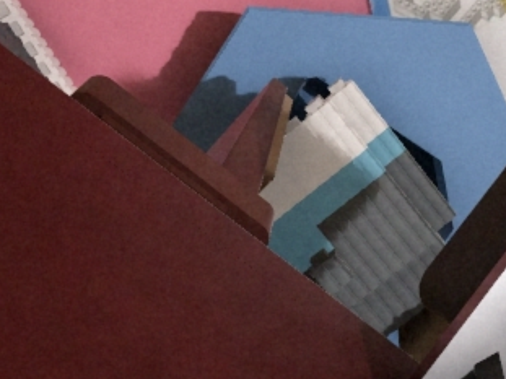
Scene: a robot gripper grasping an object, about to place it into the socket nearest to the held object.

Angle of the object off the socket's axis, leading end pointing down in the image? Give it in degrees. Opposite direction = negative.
-1
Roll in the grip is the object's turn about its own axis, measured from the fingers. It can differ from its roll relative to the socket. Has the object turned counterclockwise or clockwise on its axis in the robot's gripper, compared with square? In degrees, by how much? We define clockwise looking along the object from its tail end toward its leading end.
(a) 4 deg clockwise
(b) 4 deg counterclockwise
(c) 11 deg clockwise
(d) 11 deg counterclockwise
c
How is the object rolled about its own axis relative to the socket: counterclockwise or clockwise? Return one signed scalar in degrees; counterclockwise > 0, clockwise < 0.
-18
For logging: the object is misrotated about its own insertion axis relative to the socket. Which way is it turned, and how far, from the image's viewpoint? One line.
clockwise 18 degrees
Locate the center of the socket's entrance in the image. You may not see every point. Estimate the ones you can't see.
(347, 205)
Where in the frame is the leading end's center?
(340, 213)
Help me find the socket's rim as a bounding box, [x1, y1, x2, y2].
[231, 78, 450, 329]
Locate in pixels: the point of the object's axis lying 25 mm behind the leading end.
(342, 238)
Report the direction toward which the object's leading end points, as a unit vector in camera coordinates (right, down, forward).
[-0.06, -0.19, 0.98]
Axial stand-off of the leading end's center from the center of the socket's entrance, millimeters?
Hard to tell from nearly end-on: probably 0 to 12 mm. A side view would help.
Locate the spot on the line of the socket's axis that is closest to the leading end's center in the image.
(348, 211)
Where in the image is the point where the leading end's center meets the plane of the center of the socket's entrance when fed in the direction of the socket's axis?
(339, 207)
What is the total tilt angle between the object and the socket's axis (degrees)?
1 deg
